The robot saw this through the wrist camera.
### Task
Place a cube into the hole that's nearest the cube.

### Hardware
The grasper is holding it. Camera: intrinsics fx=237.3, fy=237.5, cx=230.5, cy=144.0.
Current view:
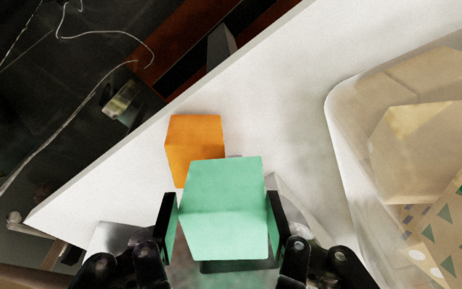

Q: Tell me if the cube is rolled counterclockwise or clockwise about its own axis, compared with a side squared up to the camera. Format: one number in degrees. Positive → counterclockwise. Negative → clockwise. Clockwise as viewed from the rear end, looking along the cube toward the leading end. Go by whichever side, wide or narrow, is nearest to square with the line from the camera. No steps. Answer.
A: -14
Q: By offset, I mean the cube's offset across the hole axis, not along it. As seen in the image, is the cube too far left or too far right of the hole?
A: Too far left
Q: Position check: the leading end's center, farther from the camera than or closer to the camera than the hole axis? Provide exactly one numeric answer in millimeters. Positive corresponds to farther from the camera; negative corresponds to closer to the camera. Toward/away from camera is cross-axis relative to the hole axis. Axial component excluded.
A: 3.6
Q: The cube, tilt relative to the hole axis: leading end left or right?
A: right
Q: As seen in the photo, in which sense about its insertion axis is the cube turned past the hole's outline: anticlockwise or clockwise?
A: clockwise
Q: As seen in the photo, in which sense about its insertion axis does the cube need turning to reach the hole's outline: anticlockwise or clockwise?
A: anticlockwise
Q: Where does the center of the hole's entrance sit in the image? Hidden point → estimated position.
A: x=237, y=236
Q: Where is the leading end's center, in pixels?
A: x=231, y=229
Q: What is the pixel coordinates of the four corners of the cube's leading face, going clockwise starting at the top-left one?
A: x=202, y=206, x=263, y=203, x=267, y=259, x=193, y=261
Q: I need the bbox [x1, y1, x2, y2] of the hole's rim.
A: [198, 206, 281, 274]
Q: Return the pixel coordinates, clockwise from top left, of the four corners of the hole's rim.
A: x=202, y=211, x=268, y=206, x=281, y=268, x=198, y=274
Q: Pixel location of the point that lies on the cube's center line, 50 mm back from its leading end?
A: x=222, y=191
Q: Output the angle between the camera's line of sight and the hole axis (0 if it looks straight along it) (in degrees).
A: 31 degrees
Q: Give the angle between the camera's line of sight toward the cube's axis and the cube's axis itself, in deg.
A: 34 degrees
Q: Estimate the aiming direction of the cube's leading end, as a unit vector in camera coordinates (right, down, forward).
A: [0.14, 0.79, 0.60]
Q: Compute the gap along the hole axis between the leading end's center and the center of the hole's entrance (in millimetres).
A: 5.3 mm
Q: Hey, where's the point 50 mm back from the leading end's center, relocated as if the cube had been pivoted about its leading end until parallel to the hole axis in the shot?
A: x=227, y=191
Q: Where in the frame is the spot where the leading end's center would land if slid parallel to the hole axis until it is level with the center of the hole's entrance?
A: x=231, y=233
